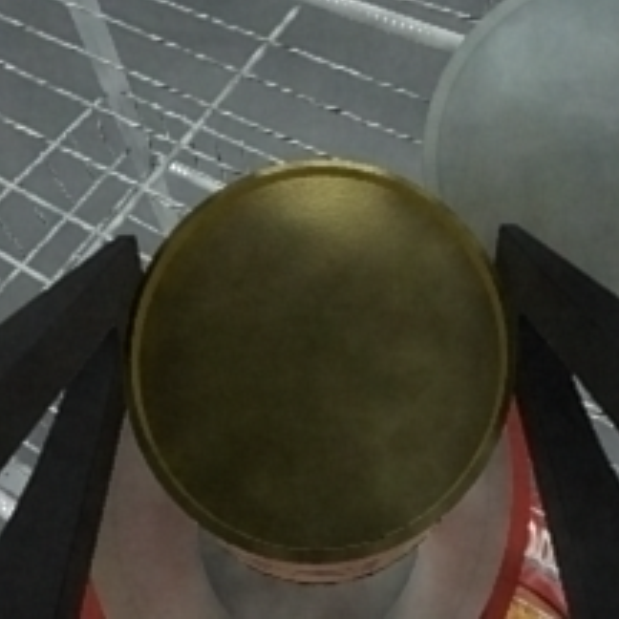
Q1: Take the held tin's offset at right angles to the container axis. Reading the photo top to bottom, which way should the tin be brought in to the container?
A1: Toward the bottom
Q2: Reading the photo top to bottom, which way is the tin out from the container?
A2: Toward the top
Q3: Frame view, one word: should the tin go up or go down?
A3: down
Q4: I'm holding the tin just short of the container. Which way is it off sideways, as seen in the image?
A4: Right.
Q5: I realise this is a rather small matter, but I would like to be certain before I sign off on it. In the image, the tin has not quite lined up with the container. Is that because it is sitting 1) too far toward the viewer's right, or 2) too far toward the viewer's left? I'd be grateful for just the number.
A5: 1
